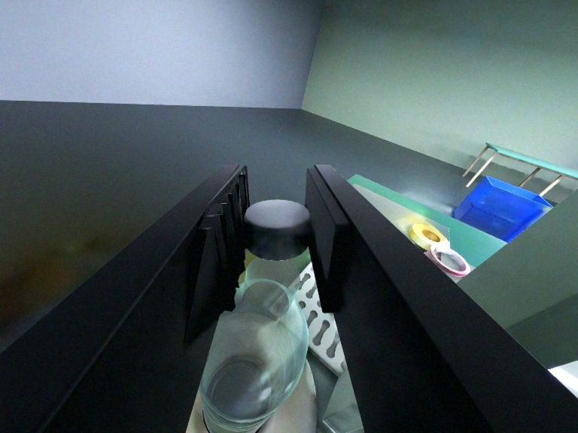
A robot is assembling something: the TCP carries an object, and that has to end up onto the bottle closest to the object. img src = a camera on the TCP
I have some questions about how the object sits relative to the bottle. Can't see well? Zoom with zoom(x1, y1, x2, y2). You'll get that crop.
zoom(180, 170, 350, 340)
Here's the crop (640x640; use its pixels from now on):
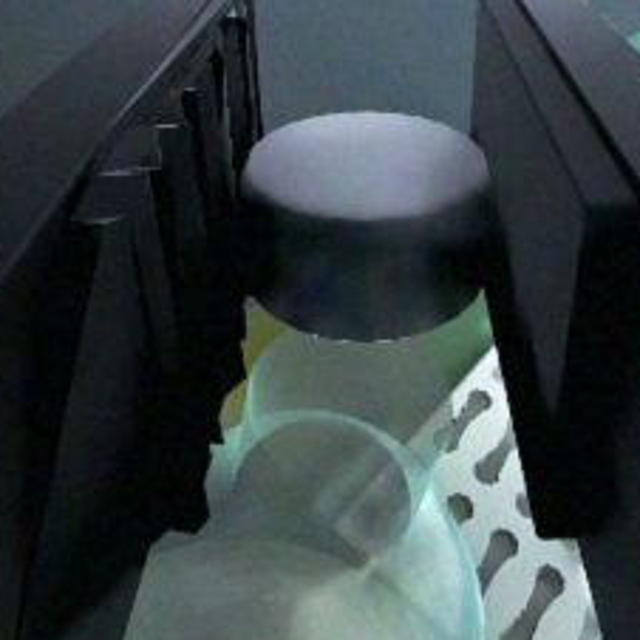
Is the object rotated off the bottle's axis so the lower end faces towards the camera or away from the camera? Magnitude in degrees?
Towards, 9 deg
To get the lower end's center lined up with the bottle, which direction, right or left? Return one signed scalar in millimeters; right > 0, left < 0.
+2.0
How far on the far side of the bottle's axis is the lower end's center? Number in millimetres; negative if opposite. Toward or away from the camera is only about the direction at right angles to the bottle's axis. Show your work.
Lower end at [367, 273], bottle at [352, 396]
Gap along the axis ≈ 9.6 mm
Pushed straight on, it lands at [351, 331]
Its miss has a component of 62.2 px away from the camera
Scale that way ≈ 7.29 px/mm
Offset = 62.2 / 7.29 = 8.5 mm
Final answer: +8.5
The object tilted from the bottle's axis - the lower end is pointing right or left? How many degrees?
Right, 13 deg
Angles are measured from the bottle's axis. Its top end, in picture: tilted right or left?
left
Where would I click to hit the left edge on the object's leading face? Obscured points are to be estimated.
[254, 263]
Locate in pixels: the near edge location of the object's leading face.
[340, 348]
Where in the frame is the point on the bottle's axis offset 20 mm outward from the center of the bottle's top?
[392, 262]
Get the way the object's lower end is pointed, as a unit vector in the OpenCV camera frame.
[-0.02, 0.89, 0.45]
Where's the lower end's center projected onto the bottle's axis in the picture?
[370, 337]
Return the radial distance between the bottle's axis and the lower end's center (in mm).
8.8 mm
